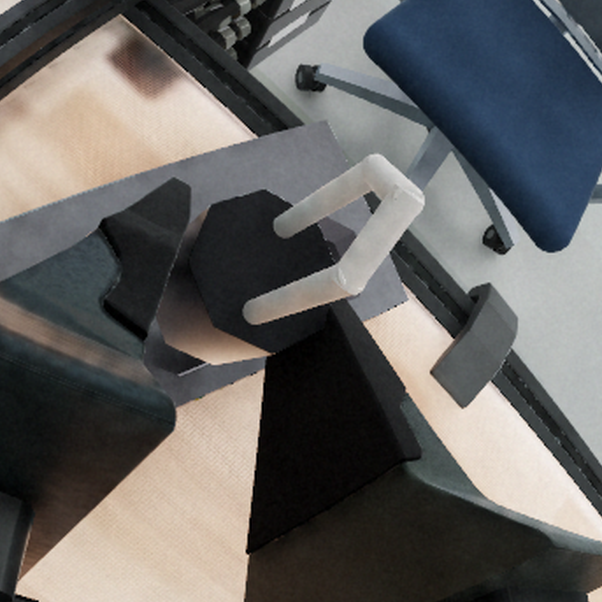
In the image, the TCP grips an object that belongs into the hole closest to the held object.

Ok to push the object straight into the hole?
Not yet. Swing the object's back end 9° left, pivoting on its leading end. Shift the object 1.7 mm left and 1.1 mm down in the image. Then push it straight in.
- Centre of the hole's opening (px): (179,321)
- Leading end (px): (211,297)
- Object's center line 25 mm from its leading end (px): (266,269)
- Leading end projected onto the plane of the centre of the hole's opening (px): (185,317)
